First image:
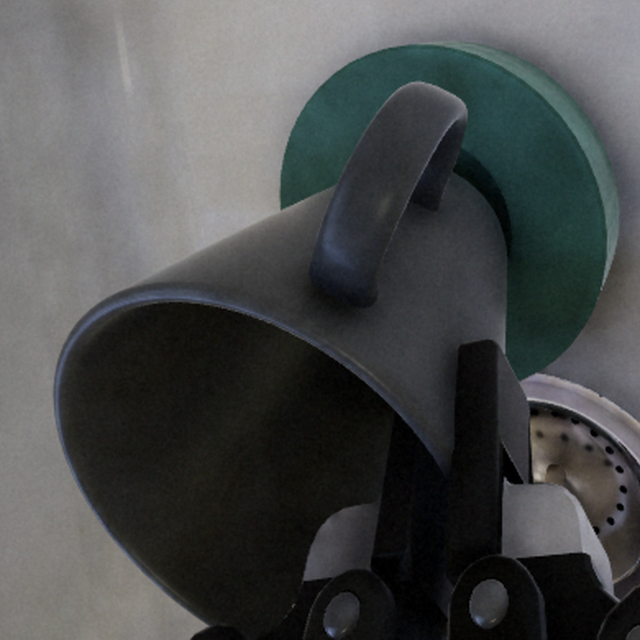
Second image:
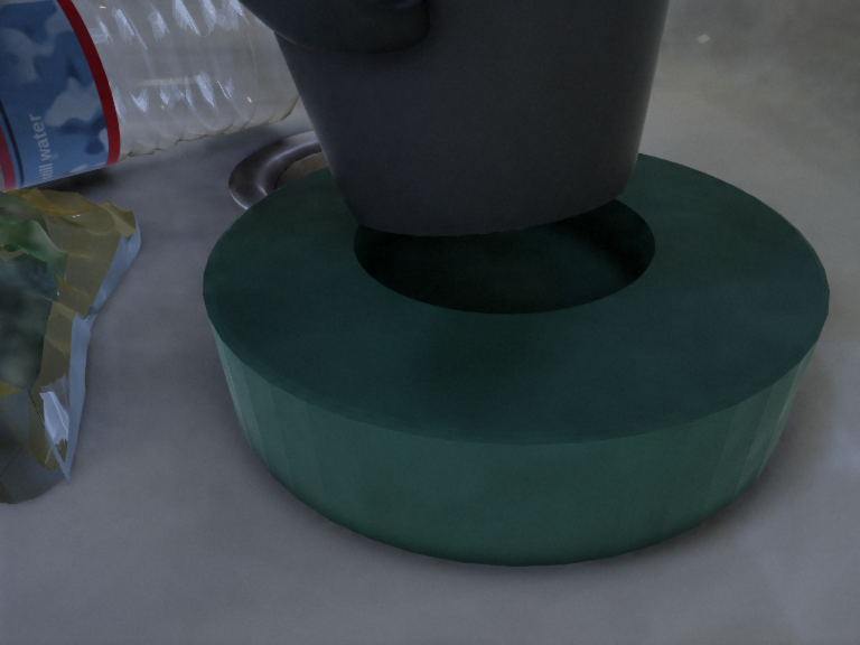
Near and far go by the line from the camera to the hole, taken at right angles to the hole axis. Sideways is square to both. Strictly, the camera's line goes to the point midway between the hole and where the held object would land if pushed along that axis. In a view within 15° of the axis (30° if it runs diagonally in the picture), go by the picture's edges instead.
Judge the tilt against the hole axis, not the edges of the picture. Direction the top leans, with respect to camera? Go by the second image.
Away from the camera.
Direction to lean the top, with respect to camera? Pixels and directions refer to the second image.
Toward the camera.
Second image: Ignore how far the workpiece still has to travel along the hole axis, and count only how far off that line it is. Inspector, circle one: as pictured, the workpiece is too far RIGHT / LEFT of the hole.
Left
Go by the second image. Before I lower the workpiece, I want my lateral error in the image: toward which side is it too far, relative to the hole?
The left.
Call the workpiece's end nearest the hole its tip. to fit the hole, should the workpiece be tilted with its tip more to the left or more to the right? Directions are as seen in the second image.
left
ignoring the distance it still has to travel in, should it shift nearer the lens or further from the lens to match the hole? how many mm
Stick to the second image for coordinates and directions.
nearer the lens, 1.9 mm
